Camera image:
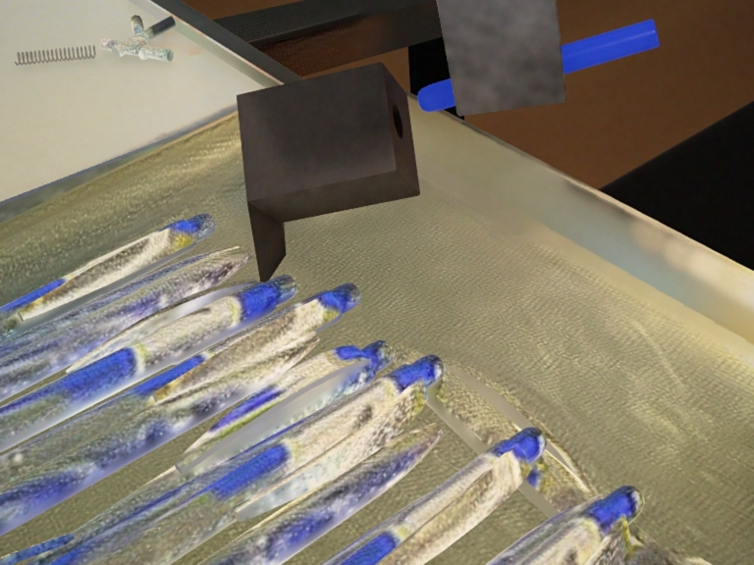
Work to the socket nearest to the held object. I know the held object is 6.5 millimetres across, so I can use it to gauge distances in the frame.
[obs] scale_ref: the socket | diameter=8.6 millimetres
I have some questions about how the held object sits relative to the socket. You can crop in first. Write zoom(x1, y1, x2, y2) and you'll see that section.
zoom(360, 50, 460, 150)
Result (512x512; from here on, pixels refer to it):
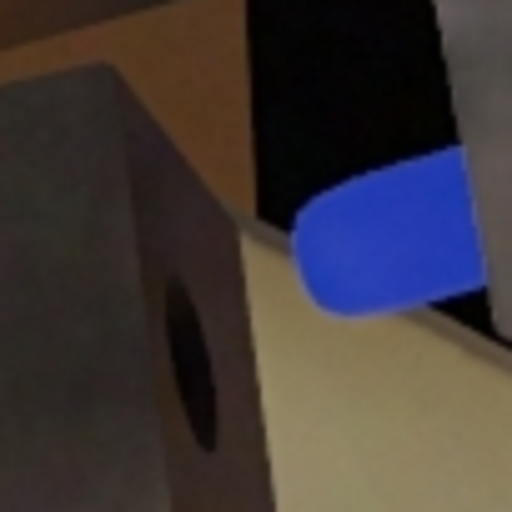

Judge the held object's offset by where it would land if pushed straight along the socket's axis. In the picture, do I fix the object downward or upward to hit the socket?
Fix it downward in the picture.

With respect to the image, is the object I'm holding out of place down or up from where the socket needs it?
up

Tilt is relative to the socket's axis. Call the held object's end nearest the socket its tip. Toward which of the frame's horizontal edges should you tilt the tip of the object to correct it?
Toward the top edge

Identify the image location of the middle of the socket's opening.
(191, 364)

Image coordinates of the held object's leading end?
(303, 265)

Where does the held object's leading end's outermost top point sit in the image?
(286, 204)

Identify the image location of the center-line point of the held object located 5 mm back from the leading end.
(405, 235)

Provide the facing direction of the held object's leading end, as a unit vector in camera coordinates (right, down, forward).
[-0.93, 0.23, 0.27]

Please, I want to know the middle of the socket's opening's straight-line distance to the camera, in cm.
27.9 cm

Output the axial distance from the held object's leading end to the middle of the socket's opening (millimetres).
6.0 mm

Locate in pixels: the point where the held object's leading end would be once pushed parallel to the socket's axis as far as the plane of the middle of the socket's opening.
(178, 293)

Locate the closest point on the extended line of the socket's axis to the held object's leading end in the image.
(316, 337)
